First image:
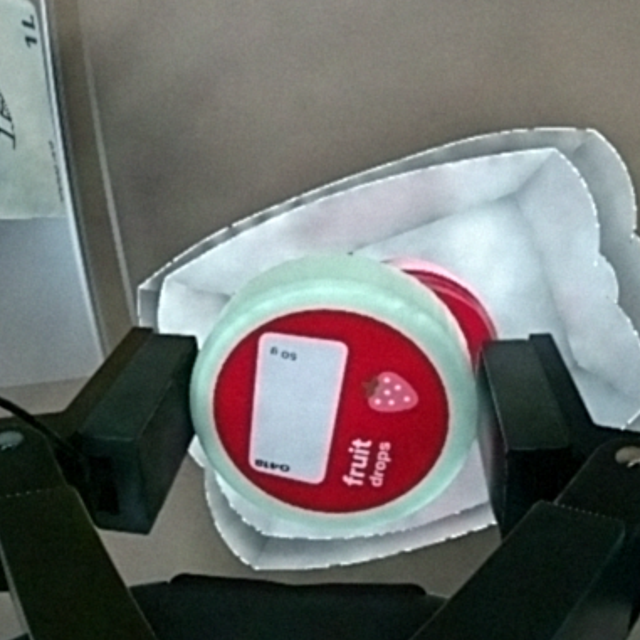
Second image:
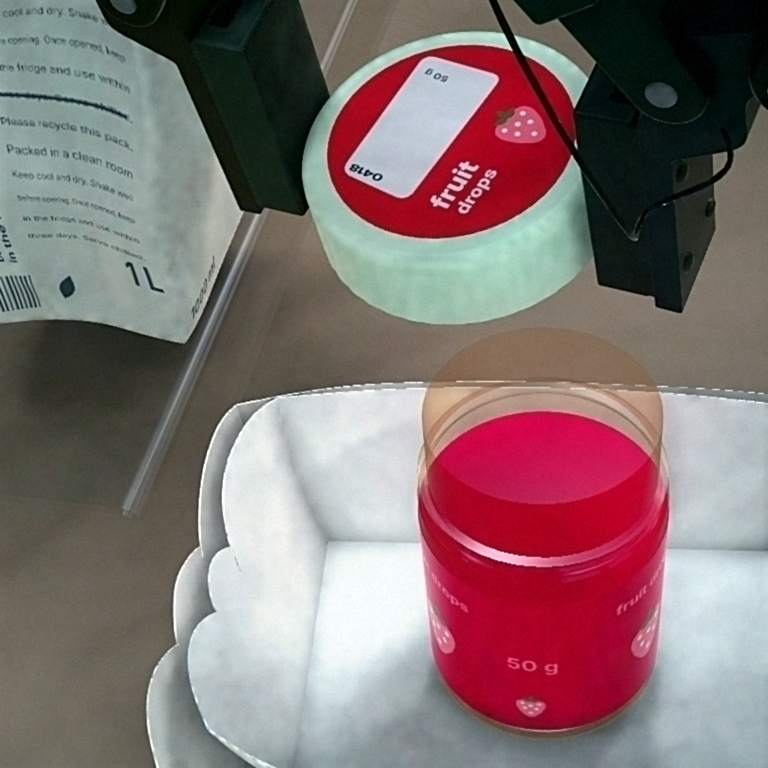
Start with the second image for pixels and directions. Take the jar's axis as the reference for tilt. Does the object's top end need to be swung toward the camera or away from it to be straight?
The top end needs to be swung away from the camera.
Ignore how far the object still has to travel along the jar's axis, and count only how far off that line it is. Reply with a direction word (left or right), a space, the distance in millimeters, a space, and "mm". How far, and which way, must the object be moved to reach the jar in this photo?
right 13.4 mm
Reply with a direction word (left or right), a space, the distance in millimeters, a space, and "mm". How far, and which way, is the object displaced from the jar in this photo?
left 13.4 mm
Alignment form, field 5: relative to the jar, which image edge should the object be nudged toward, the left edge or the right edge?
Right edge
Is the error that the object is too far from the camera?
Yes
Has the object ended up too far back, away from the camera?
Yes
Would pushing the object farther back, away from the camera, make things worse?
Yes
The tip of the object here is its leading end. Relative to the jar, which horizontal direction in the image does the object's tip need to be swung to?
Left
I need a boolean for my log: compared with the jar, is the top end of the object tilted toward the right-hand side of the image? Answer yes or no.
no
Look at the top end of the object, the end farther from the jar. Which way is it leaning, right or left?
Left
